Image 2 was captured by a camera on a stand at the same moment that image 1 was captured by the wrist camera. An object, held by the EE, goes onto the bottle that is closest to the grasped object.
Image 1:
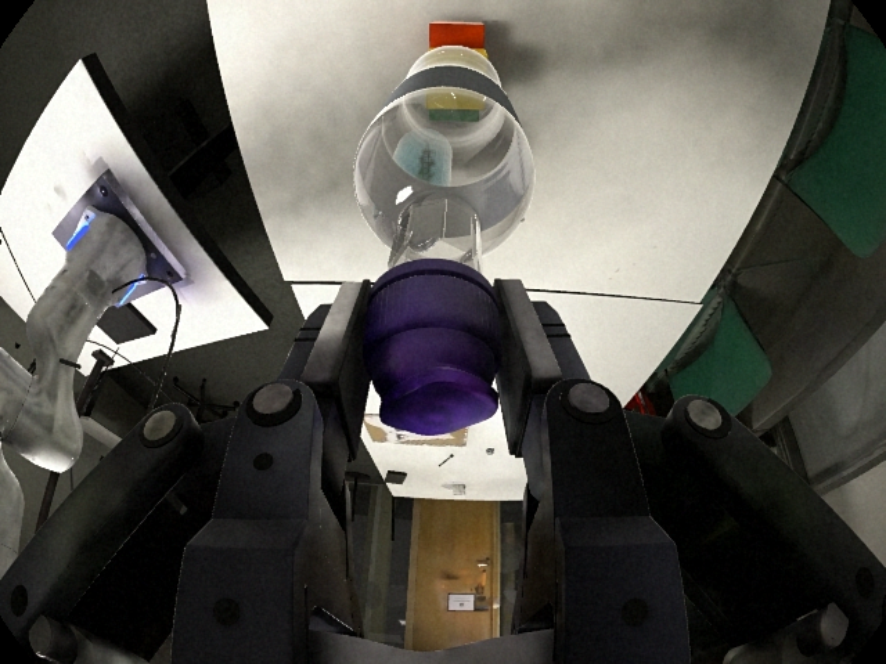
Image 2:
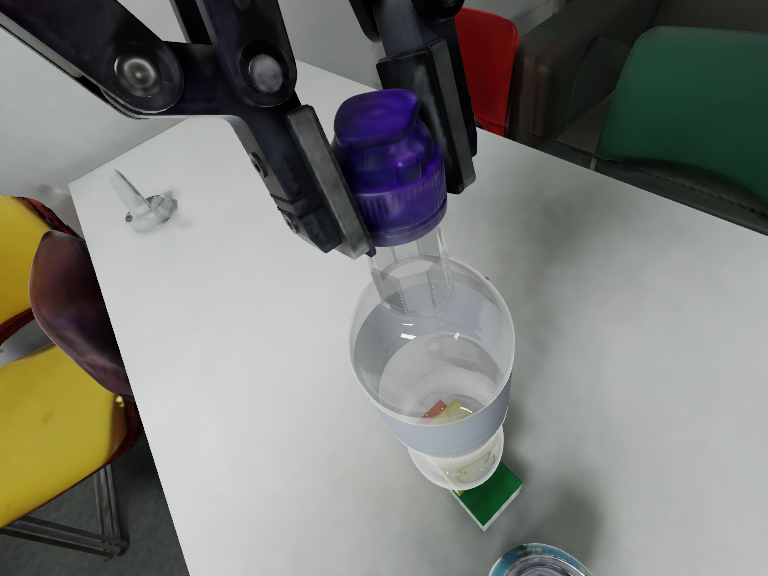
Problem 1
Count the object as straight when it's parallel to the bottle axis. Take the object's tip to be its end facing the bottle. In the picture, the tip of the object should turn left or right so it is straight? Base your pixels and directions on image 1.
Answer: right
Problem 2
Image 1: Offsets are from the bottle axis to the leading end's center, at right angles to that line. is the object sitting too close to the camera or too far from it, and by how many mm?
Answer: too close to the camera, 2.6 mm
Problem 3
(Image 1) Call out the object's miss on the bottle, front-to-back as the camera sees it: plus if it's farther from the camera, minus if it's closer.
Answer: -2.6 mm
